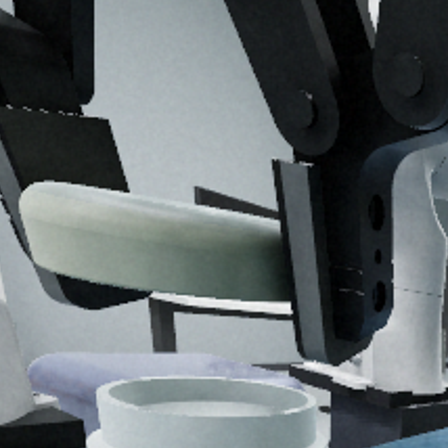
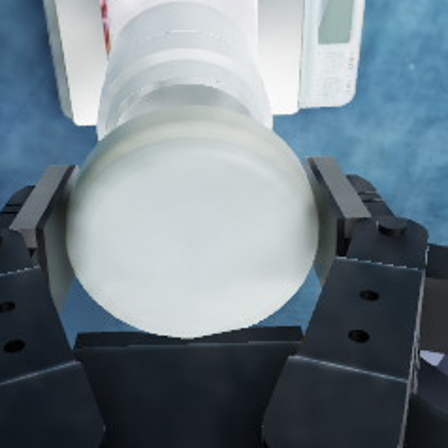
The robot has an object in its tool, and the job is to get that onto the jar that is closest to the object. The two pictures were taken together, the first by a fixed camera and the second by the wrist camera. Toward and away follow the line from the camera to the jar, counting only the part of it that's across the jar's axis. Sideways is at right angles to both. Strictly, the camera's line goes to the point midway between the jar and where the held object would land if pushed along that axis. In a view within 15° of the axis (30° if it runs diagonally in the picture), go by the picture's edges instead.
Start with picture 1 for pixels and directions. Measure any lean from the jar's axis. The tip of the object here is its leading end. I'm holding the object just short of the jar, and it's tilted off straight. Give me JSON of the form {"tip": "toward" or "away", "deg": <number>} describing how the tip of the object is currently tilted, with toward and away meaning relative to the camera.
{"tip": "away", "deg": 6}

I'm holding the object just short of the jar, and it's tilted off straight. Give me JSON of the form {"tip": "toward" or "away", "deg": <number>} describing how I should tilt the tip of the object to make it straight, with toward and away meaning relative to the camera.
{"tip": "toward", "deg": 6}

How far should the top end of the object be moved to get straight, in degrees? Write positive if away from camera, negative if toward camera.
+6°

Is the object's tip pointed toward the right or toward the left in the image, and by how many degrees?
Toward the right, 3°

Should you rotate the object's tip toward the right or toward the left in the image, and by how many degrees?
Toward the left, 3°

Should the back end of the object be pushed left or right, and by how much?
Right, 3°
